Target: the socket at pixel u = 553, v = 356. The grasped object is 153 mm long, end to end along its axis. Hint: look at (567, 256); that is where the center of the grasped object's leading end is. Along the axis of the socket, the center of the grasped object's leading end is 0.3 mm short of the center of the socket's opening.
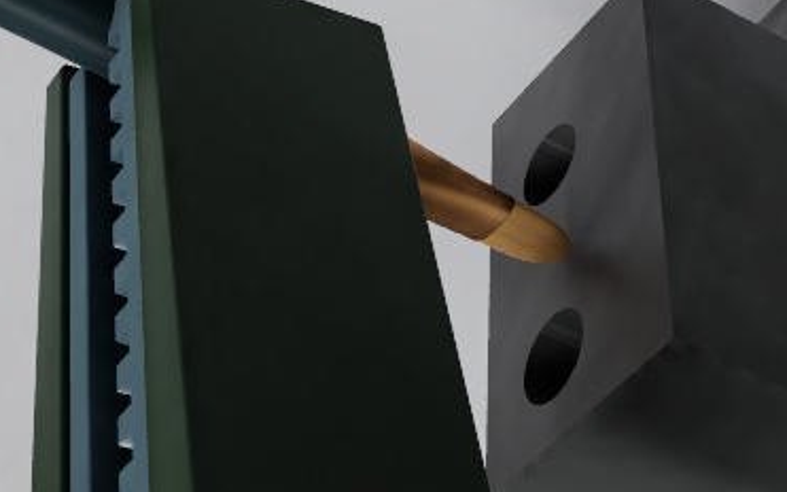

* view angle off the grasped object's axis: 62°
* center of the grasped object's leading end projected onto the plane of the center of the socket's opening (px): (570, 257)

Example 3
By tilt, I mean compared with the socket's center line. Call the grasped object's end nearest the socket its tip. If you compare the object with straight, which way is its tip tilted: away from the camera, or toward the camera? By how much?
Away from the camera, 2 degrees

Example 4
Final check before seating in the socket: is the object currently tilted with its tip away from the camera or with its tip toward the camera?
It is tilted with its tip 2° away from the camera.

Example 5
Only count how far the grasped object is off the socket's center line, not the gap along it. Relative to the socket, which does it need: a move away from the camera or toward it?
toward

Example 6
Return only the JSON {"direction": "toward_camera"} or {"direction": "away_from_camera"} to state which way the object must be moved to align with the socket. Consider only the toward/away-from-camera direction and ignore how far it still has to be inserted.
{"direction": "toward_camera"}
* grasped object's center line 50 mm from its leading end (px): (106, 27)
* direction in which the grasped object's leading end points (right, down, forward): [0.84, 0.47, 0.28]

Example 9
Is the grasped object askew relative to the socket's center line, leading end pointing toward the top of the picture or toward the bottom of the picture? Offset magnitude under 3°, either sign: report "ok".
ok

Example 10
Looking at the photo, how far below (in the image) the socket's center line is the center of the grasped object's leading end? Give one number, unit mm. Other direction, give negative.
-8.9

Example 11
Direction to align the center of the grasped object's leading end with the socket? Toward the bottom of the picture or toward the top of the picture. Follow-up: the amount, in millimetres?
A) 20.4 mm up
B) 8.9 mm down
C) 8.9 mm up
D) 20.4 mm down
B
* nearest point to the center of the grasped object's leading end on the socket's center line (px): (550, 354)
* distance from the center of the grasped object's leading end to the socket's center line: 9.9 mm
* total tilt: 2°
